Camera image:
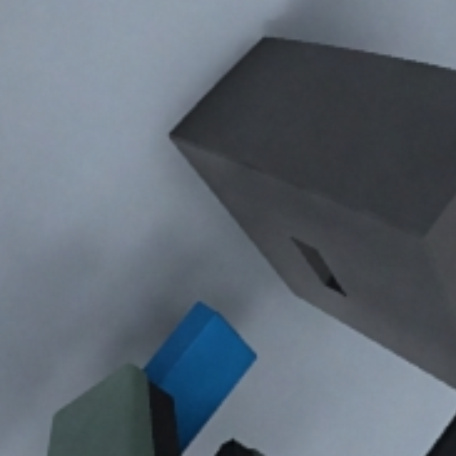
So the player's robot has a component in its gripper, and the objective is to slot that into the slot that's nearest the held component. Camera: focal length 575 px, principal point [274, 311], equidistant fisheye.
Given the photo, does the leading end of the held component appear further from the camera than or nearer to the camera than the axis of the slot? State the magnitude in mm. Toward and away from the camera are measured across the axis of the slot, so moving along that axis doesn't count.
Unclear from this view: somewhere between 16 mm nearer and 6 mm nearer. I'd look again from closer, or from another side.
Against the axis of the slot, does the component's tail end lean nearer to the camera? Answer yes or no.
Yes
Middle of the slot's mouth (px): [320, 267]
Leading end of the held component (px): [230, 329]
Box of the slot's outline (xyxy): [289, 235, 348, 298]
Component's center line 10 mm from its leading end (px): [201, 364]
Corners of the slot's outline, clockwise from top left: [289, 235], [316, 248], [348, 298], [323, 284]
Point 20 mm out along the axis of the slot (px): [268, 333]
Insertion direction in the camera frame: [0.62, -0.77, 0.14]
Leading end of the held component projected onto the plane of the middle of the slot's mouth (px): [300, 242]
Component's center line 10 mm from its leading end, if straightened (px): [201, 364]
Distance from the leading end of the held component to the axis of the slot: 10 mm
